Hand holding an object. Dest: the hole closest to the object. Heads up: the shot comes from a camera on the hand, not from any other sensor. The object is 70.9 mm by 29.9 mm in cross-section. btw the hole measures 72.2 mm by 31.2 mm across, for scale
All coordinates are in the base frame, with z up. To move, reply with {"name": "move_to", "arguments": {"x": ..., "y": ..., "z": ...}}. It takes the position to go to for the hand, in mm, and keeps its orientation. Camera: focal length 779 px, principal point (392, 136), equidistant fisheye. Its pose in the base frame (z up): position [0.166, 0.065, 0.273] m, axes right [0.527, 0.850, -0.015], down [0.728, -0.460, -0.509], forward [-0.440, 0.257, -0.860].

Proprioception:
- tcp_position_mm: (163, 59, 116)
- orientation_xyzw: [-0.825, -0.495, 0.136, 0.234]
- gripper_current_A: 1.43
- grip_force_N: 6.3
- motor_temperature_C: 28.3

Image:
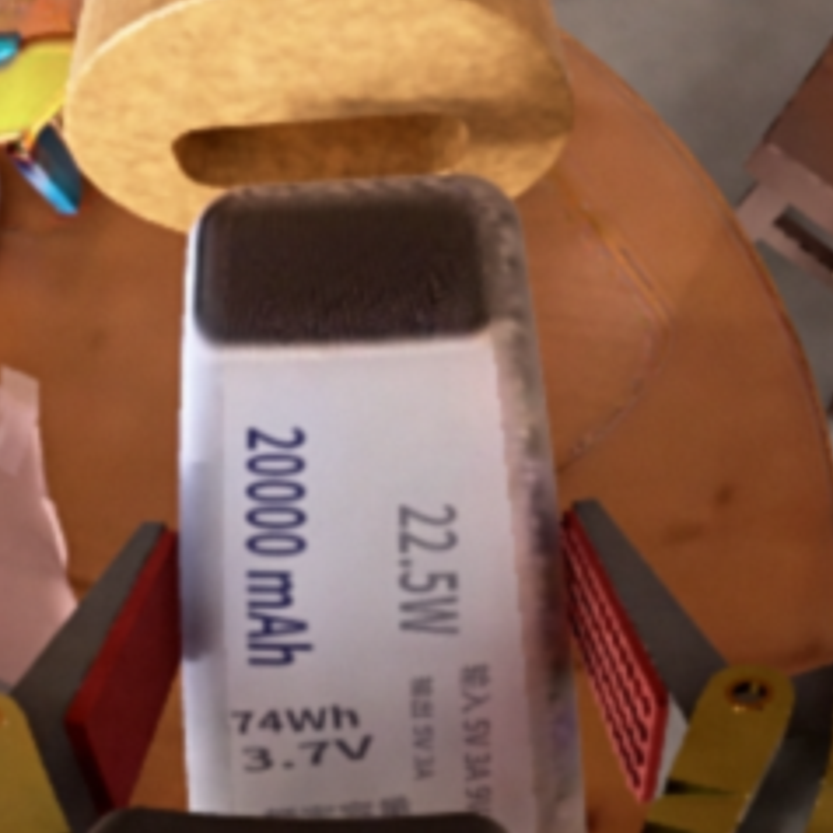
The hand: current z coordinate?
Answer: 116 mm
